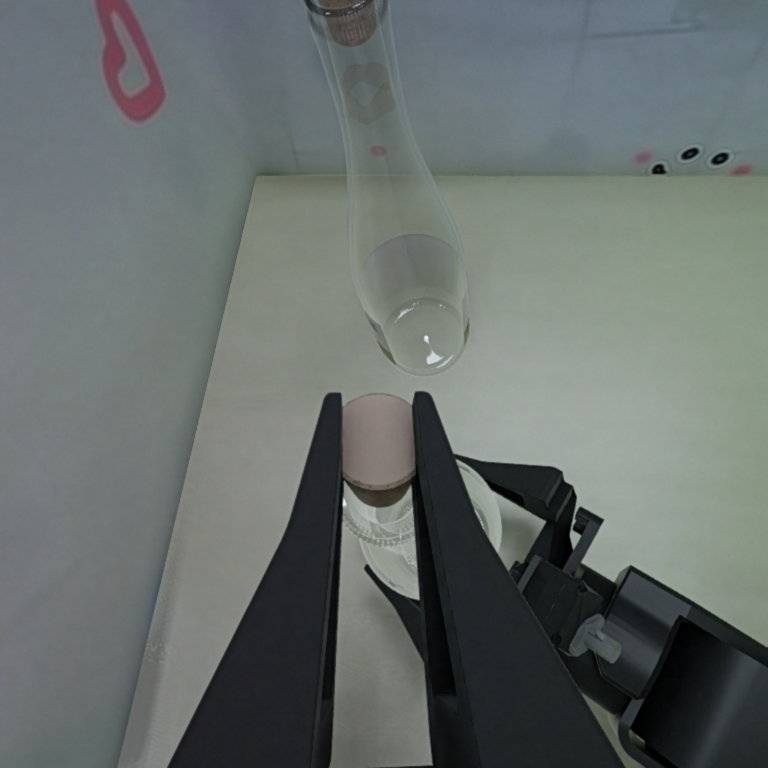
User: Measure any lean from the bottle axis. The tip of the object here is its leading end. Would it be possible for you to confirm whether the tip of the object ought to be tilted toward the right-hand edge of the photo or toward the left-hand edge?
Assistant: It ought to be tilted toward the right-hand edge.
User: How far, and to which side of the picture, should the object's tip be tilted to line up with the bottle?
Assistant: 8.5° to the right
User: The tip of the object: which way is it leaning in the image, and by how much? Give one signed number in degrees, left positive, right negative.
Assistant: 8.5°
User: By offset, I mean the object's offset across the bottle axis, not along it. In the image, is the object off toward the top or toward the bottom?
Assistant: Top
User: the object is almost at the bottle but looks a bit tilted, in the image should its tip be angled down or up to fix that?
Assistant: its tip should be angled up.
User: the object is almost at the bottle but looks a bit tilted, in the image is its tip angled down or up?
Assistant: its tip is angled down.
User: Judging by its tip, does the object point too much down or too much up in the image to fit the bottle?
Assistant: down
